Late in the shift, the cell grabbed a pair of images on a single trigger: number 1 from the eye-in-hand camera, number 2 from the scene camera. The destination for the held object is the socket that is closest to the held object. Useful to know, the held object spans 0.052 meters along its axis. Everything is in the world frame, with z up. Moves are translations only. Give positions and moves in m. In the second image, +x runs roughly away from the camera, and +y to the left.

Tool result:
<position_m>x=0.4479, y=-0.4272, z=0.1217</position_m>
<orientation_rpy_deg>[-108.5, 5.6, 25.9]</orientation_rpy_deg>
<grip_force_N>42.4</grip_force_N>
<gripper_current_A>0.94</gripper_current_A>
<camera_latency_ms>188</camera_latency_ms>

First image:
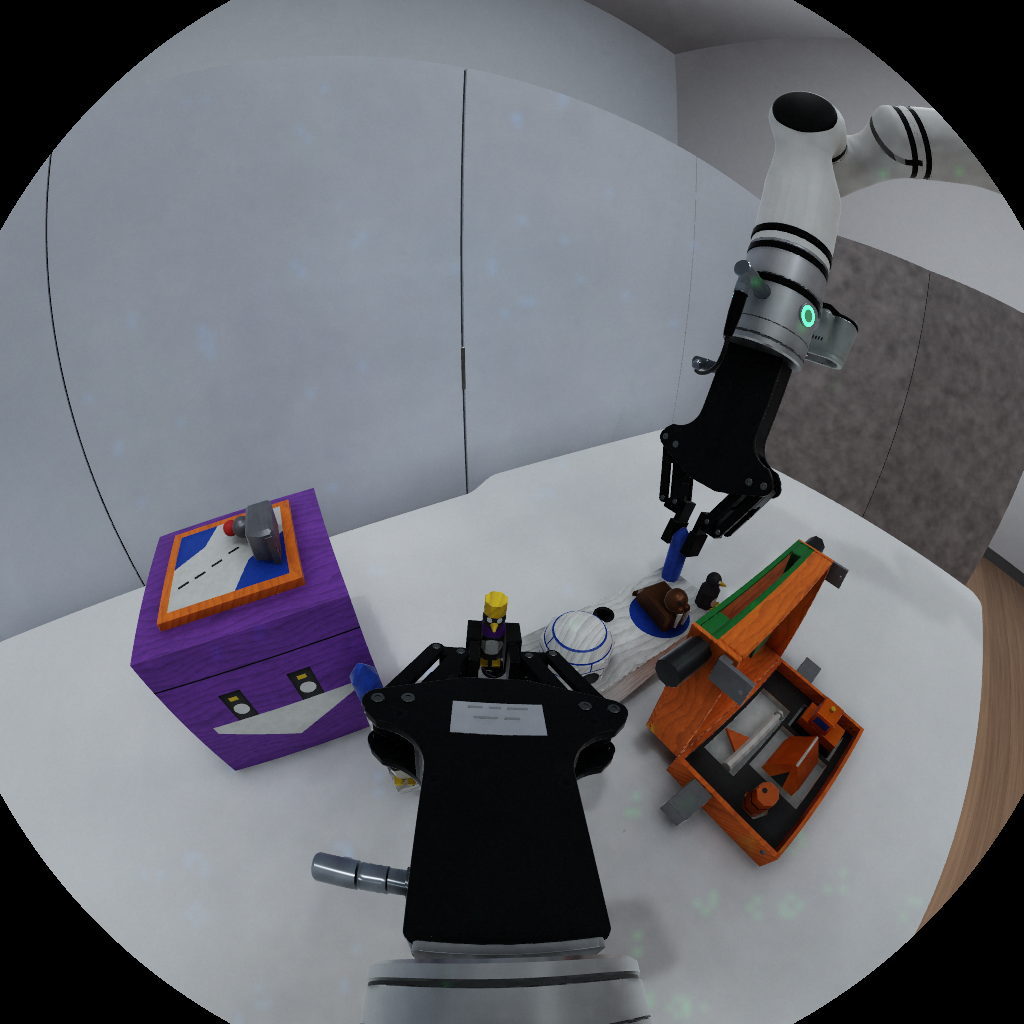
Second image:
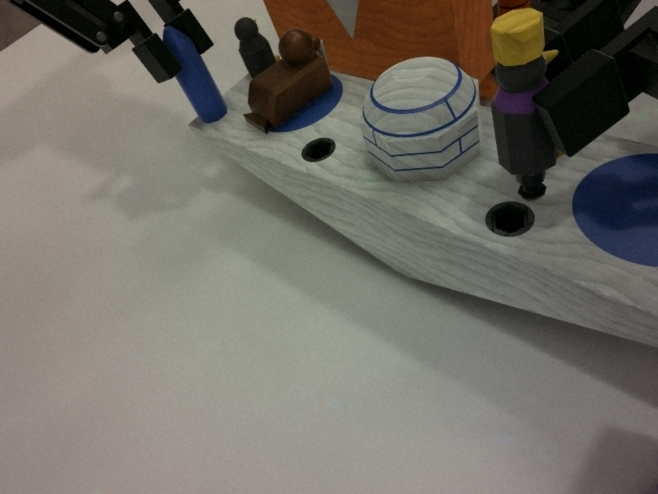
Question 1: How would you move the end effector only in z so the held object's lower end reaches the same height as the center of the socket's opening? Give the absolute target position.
x=0.4479, y=-0.4272, z=0.1128
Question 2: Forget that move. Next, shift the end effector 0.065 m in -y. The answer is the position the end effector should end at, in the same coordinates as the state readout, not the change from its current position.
x=0.4479, y=-0.4922, z=0.1217
